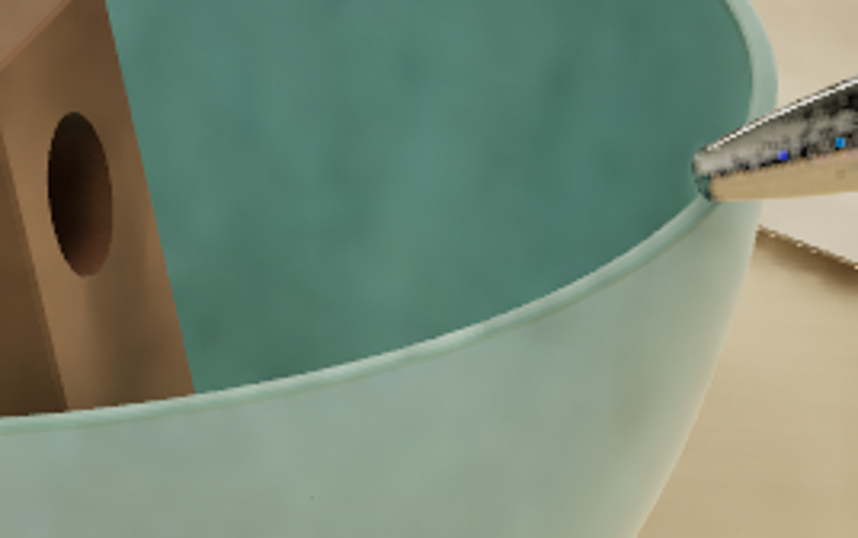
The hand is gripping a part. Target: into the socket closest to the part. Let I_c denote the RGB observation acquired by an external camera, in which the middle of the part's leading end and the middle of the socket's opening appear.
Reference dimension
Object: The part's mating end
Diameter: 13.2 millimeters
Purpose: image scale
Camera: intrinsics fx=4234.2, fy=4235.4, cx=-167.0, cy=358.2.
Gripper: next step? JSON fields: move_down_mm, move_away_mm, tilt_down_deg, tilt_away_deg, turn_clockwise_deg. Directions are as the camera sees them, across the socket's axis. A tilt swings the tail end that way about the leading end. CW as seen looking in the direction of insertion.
{"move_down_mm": -3.5, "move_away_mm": -4.1, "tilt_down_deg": 10, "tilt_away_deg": -7, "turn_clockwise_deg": 0}
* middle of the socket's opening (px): (80, 195)
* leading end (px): (696, 177)
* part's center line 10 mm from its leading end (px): (815, 146)
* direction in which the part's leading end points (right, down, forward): [-0.91, 0.25, 0.32]
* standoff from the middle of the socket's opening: 53.7 mm
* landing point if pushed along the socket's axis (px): (102, 233)
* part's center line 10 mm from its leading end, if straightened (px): (816, 166)
